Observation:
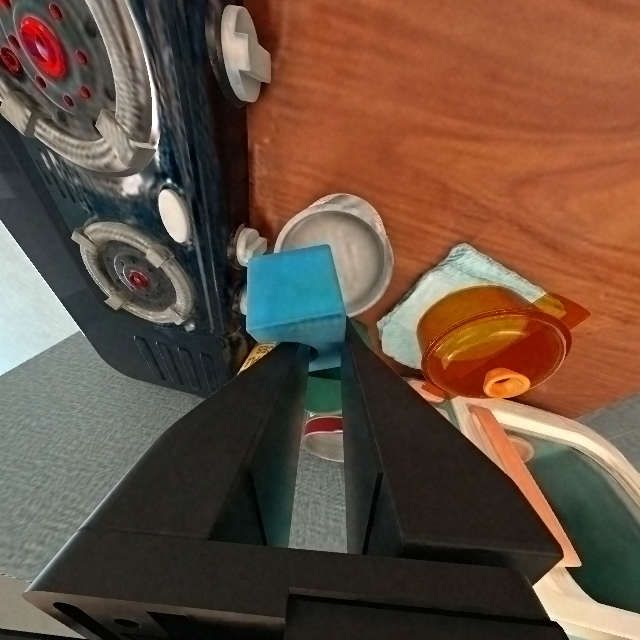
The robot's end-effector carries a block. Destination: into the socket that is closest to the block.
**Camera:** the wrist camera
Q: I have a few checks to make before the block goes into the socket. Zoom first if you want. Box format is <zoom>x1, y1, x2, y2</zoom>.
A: <zoom>220, 220, 420, 420</zoom>
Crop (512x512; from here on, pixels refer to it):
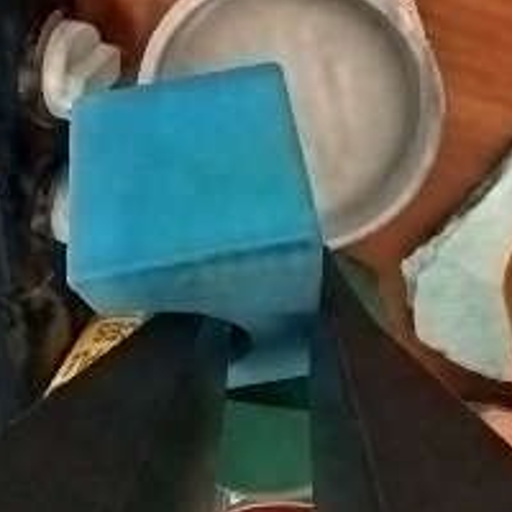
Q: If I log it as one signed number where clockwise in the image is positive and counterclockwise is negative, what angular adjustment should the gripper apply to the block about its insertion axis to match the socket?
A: 17°
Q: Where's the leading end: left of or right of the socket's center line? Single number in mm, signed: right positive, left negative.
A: -3.4
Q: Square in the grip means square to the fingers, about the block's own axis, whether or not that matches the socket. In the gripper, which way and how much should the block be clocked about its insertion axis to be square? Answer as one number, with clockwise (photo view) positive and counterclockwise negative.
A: 11°
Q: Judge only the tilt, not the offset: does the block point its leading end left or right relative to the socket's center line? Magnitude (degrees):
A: 0°
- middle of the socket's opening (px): (262, 348)
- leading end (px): (240, 324)
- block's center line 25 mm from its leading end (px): (225, 280)
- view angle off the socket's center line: 19°
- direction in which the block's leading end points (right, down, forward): [0.09, 0.45, 0.89]
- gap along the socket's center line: 20.7 mm
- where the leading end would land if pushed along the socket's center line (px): (249, 351)
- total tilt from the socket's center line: 1°
